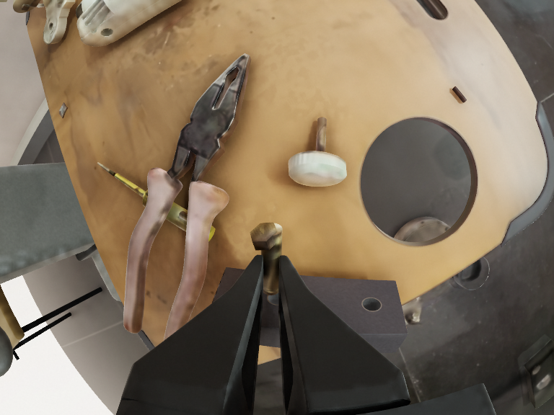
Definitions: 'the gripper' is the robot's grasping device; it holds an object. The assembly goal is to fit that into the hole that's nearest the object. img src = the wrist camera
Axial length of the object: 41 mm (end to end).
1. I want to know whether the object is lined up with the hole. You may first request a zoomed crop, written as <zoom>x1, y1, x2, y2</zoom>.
<zoom>220, 230, 320, 330</zoom>
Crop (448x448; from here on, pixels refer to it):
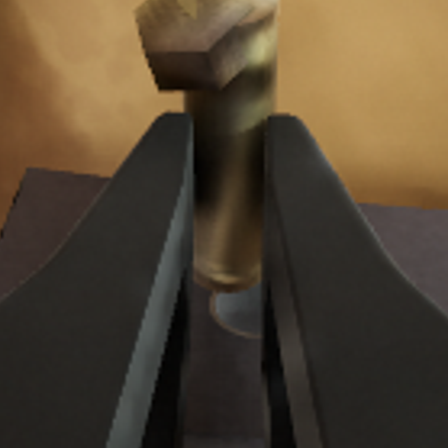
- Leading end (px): [227, 270]
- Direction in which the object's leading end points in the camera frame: [0.00, 0.81, 0.59]
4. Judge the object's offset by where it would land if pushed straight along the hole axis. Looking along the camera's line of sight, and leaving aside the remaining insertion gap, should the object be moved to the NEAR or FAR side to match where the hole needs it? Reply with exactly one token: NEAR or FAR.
FAR
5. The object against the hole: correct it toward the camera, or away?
away
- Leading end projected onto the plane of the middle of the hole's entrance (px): [228, 319]
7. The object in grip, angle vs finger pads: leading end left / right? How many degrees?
Right, 1°
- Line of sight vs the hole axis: 39°
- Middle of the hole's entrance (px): [257, 304]
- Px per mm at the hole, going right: 8.6
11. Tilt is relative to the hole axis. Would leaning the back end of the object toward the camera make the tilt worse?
Yes
